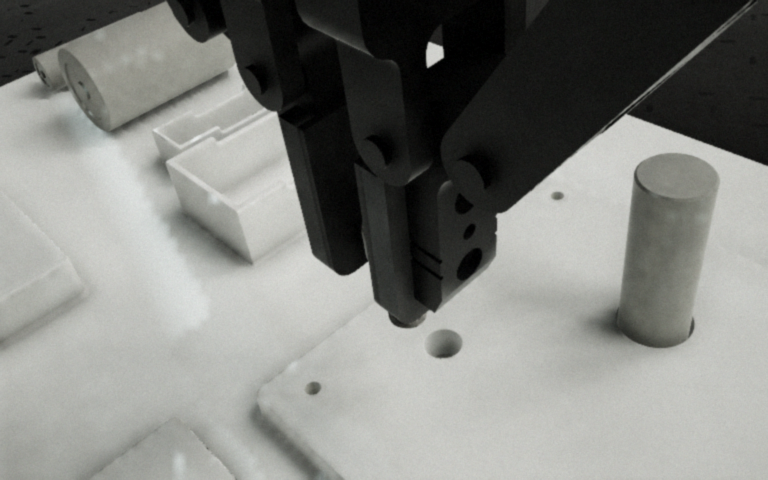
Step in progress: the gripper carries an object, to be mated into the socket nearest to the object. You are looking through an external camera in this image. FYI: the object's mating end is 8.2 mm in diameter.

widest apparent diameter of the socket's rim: 38 px
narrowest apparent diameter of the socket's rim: 28 px
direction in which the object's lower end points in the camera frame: [0.11, 0.68, 0.72]
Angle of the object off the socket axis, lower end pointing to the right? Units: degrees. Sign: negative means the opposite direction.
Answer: 0
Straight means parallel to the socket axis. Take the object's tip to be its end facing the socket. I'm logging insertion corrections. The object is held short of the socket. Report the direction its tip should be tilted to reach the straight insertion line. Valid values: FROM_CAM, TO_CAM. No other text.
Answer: TO_CAM
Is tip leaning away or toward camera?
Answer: away
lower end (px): (407, 314)
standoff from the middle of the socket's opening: 19 mm
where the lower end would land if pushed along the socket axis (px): (416, 371)
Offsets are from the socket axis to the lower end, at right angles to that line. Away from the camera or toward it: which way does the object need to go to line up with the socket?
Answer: away
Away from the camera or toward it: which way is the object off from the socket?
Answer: toward
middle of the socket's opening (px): (442, 343)
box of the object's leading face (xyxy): [388, 299, 427, 330]
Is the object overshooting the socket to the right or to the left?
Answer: left
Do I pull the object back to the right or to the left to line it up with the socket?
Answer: right
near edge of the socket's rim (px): (445, 357)
